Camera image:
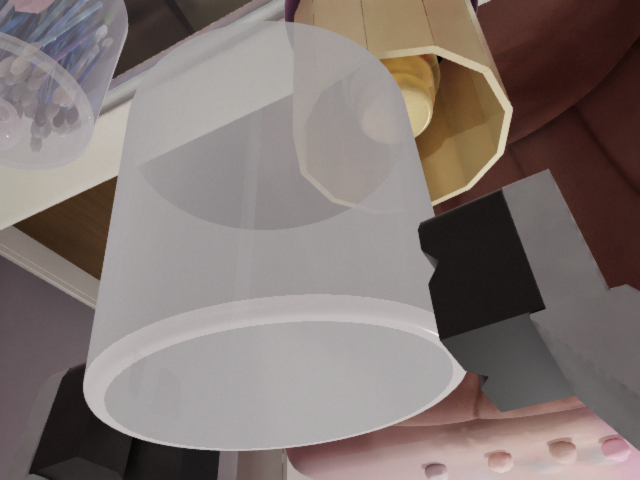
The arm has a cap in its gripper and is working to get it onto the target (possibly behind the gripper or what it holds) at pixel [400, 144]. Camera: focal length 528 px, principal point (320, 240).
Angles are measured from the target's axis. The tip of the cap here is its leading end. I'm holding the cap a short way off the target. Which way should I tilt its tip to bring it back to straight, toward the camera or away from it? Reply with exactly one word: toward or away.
away
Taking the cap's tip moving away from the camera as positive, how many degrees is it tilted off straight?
-2.8°
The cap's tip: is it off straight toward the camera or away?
Toward, by 2.8°.
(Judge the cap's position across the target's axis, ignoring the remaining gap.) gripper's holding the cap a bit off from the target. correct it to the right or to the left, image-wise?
to the right
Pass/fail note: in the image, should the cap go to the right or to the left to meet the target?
To the right
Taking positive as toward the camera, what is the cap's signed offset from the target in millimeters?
+9 mm
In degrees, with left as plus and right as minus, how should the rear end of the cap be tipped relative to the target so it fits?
+4.2°
